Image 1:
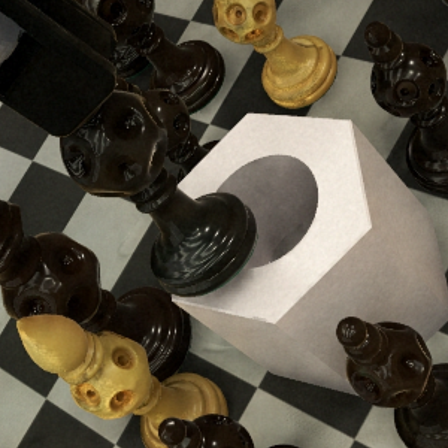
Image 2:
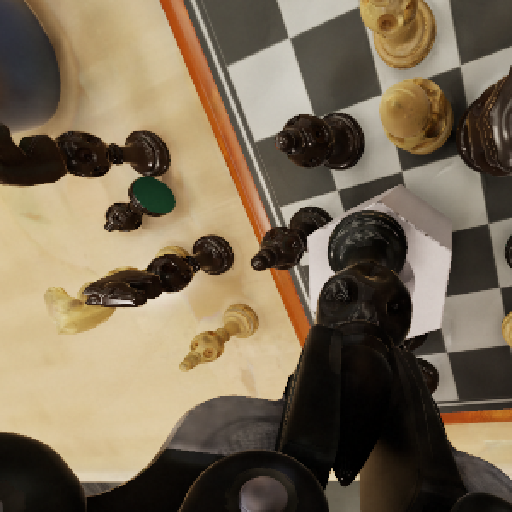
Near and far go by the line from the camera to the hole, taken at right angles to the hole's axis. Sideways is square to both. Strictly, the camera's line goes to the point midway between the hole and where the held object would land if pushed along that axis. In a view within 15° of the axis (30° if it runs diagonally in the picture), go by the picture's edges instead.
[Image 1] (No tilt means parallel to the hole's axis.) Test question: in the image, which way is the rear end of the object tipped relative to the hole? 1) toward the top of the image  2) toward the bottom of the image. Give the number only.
1

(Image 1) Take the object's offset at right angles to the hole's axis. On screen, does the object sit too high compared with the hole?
No

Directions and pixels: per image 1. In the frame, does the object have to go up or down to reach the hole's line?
It has to go up in the frame.

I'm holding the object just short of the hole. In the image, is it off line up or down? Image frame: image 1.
down

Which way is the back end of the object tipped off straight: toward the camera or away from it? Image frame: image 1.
The back end is tipped away from the camera.
